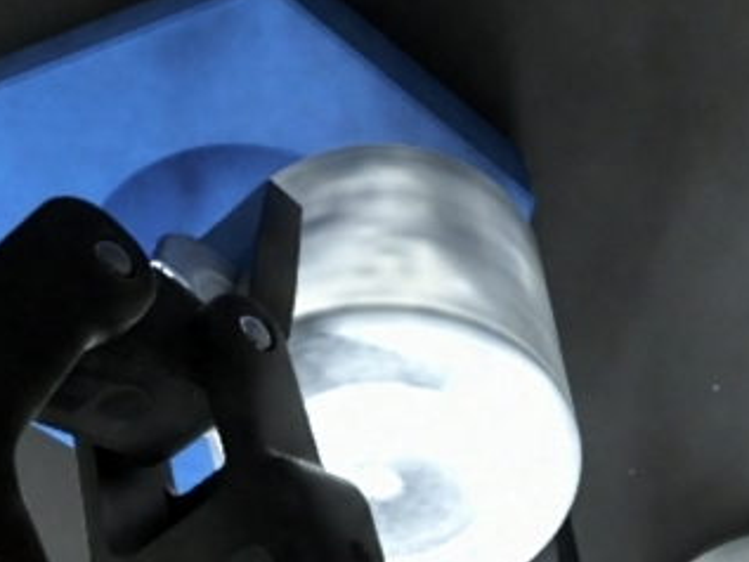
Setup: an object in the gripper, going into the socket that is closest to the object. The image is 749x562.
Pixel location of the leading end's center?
(367, 293)
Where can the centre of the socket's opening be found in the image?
(234, 299)
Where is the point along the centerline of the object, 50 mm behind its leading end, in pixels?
(362, 484)
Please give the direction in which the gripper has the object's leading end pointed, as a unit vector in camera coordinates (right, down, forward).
[-0.01, -0.59, 0.80]
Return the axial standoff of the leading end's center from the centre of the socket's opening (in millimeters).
2.4 mm
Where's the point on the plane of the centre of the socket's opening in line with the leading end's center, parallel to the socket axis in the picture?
(367, 286)
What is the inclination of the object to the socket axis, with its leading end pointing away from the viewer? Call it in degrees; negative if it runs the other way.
-3
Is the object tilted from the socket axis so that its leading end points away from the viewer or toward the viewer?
toward
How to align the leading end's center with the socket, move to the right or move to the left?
left
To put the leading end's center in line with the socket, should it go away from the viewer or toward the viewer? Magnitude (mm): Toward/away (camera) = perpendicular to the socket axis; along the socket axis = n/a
away, 6.9 mm
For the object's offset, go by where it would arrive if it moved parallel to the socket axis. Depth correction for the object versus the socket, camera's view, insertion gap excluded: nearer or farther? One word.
farther
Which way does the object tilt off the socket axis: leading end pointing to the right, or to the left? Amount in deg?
left, 1°
